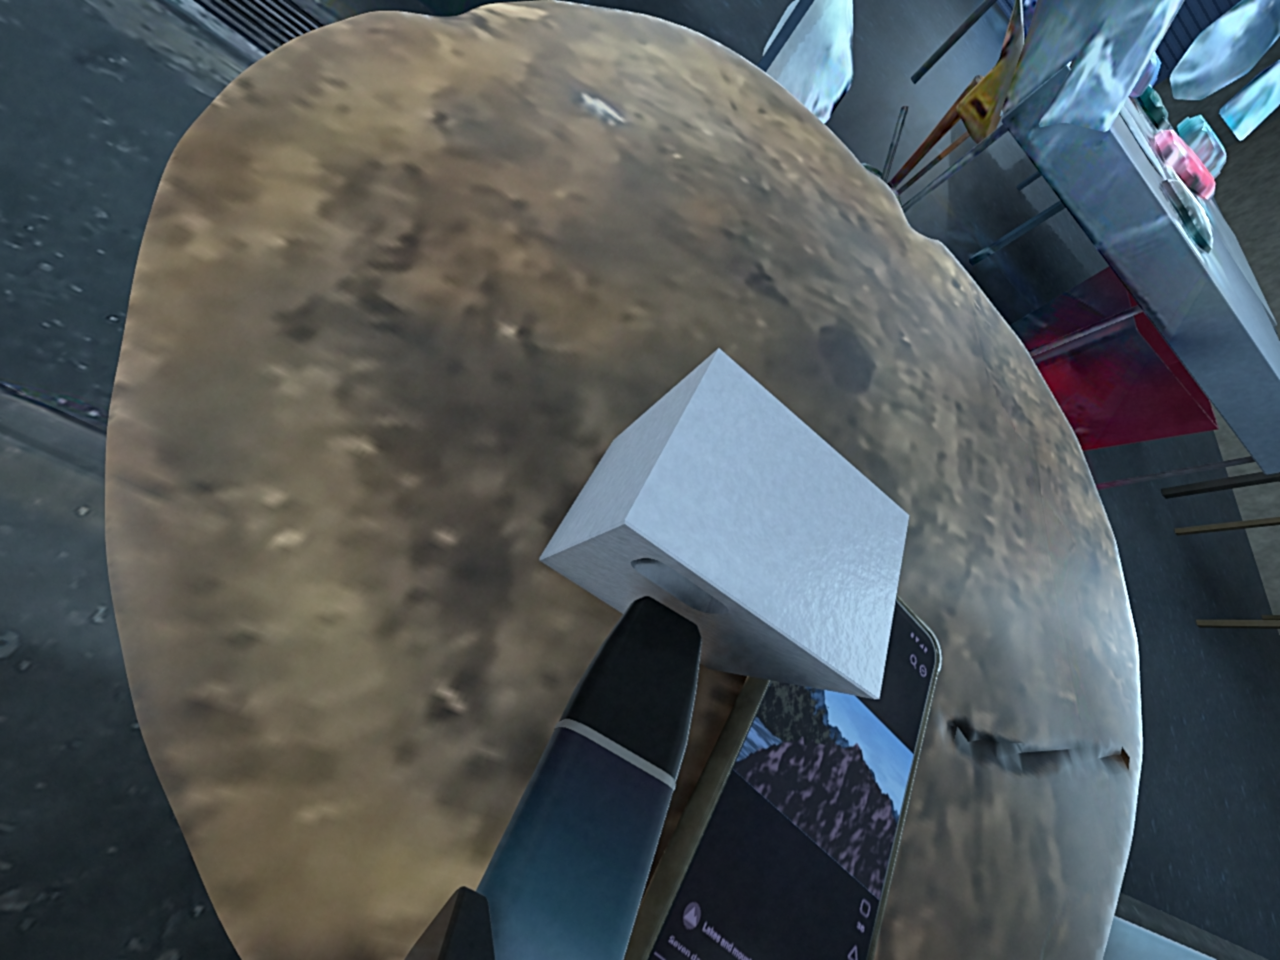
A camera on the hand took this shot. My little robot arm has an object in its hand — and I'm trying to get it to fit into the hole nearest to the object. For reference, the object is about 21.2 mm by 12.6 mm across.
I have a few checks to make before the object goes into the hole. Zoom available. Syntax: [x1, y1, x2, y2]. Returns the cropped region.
[330, 360, 930, 960]
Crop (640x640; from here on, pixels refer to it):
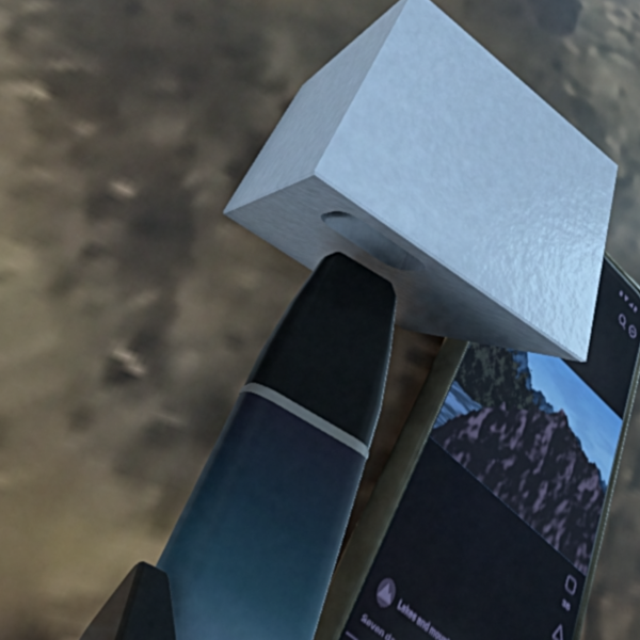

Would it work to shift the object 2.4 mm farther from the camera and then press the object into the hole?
Not yet. That move goes the wrong way. Swing the object's tail end 11 degrees farther from the camera, pivoting on its leading end. Roll it 12 degrees clockwise, as seen from its tail end. Shift the object 2.4 mm closer to the camera. Then push it straight in.
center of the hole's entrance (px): (371, 242)
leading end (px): (361, 270)
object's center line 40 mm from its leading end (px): (263, 519)
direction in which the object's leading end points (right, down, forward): [0.38, -0.67, 0.63]
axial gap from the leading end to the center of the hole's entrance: 5.2 mm
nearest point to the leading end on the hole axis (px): (361, 266)
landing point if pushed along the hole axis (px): (372, 246)
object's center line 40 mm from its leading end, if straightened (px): (258, 509)
